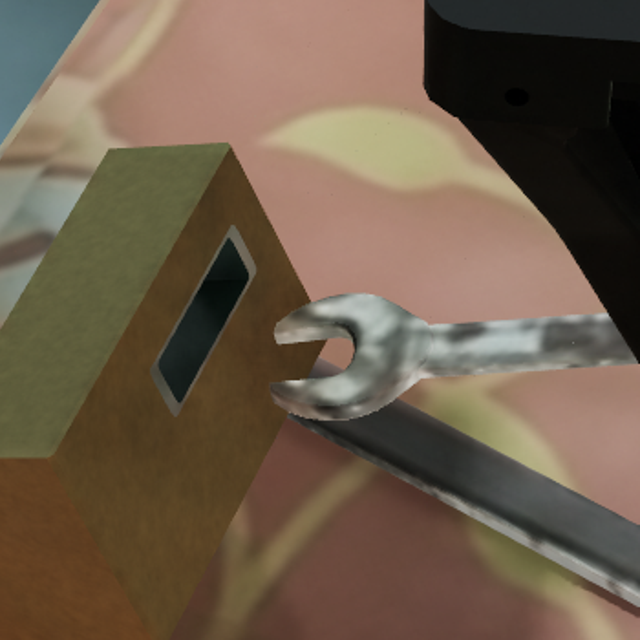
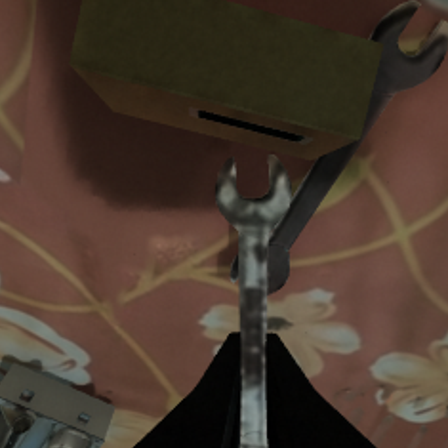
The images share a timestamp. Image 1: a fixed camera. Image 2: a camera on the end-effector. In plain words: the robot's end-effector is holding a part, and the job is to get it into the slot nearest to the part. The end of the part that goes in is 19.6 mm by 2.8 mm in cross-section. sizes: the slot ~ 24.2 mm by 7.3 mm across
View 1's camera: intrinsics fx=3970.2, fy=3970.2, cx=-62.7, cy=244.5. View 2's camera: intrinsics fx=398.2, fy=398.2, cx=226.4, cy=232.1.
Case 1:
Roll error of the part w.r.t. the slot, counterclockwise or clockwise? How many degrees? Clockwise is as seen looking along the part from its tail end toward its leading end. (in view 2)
counterclockwise, 6.6 deg
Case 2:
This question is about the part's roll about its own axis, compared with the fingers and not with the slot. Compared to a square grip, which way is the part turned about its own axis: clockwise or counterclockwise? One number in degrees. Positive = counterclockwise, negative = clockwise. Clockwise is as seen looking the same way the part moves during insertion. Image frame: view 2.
1.2
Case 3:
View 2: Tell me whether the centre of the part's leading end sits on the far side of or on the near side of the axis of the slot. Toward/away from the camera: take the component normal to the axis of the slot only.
far side
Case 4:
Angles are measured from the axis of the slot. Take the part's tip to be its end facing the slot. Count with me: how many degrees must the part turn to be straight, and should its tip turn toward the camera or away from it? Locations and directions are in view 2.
11.4 degrees, away from the camera.
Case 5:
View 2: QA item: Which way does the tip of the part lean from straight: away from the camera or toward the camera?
The tip leans 11.4° toward the camera.
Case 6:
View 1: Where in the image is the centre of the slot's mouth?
(204, 319)
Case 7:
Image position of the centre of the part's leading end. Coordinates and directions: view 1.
(271, 361)
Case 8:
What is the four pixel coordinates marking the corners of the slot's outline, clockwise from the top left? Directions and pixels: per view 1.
(229, 235), (250, 276), (179, 405), (156, 364)
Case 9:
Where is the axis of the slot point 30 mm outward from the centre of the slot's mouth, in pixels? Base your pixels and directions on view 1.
(407, 314)
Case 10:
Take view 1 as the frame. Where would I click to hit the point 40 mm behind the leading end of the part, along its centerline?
(578, 342)
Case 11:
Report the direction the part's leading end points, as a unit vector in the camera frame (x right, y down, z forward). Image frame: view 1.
[-0.94, 0.07, 0.33]
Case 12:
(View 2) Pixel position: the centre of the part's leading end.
(252, 154)
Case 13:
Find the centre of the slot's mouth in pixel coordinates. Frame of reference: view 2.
(250, 126)
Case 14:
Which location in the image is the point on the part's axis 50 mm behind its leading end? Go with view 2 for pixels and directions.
(251, 335)
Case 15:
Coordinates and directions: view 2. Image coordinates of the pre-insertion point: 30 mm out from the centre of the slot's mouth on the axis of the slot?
(219, 256)
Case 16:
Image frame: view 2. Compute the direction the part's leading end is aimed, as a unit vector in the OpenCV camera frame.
[-0.01, -0.97, -0.23]
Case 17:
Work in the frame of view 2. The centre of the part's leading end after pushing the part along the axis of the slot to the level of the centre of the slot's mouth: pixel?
(256, 138)
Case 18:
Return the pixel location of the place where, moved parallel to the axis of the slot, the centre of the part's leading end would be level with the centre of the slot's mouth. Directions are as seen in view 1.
(244, 361)
